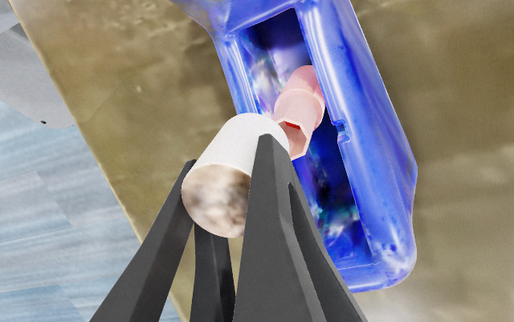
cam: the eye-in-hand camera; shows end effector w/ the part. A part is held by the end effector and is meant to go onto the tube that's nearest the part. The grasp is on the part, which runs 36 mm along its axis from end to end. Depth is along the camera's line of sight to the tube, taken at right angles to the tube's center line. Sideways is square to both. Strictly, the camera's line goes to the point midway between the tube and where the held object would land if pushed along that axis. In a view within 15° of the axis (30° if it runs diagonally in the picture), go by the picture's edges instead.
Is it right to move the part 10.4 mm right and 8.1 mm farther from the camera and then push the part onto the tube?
Yes. It's already straight, so go ahead.
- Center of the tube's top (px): (286, 140)
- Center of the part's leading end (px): (254, 145)
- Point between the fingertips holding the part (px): (236, 155)
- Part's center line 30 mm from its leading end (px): (229, 191)
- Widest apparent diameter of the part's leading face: 73 px
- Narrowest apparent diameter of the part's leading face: 62 px
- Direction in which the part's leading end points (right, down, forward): [0.24, -0.48, 0.84]

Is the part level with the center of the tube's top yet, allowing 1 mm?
No
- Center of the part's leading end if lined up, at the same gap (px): (271, 175)
